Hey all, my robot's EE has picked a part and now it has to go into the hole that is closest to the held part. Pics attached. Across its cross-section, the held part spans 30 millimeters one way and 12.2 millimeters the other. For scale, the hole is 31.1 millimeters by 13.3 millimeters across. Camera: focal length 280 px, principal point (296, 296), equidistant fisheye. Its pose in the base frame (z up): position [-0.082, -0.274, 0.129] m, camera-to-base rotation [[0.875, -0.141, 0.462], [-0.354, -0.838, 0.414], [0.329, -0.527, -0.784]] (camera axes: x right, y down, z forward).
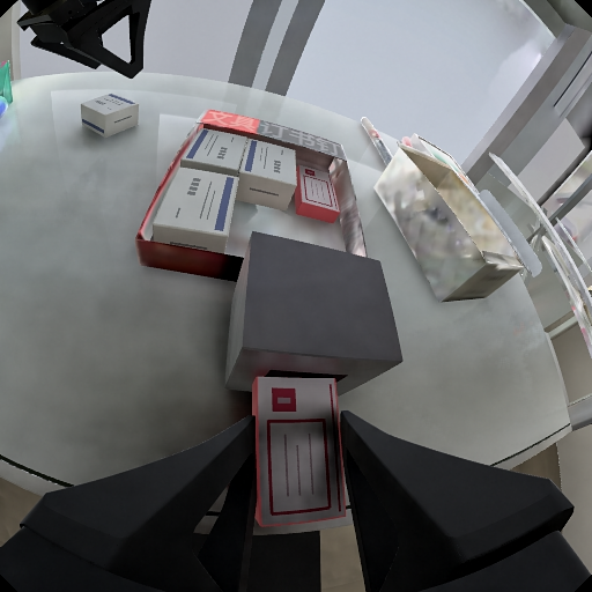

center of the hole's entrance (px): (305, 377)
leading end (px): (293, 381)
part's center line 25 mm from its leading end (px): (296, 446)
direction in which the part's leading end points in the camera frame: [-0.05, -0.86, 0.51]
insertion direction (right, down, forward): [-0.03, -0.84, 0.55]
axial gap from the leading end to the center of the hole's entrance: 0.0015 m
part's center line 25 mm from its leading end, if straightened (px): (294, 446)
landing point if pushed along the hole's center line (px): (293, 377)

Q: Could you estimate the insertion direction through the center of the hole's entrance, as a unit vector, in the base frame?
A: [0.35, 0.94, 0.00]

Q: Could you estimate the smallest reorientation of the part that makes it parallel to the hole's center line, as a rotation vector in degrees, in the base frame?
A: [-2, 1, -2]

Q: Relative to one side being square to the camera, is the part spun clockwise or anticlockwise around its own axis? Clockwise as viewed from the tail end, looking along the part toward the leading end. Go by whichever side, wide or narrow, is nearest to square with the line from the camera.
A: clockwise

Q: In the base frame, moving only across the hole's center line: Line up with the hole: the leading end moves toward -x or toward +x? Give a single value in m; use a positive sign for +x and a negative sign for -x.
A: 0.0045

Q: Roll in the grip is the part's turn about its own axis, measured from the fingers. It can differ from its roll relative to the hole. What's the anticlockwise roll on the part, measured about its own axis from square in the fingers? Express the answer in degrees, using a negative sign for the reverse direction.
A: -18

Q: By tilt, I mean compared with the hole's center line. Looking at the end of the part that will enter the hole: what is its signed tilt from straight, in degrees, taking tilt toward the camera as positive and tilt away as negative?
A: 2°

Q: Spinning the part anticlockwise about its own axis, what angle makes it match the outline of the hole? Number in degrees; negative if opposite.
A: -4
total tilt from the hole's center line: 3 degrees
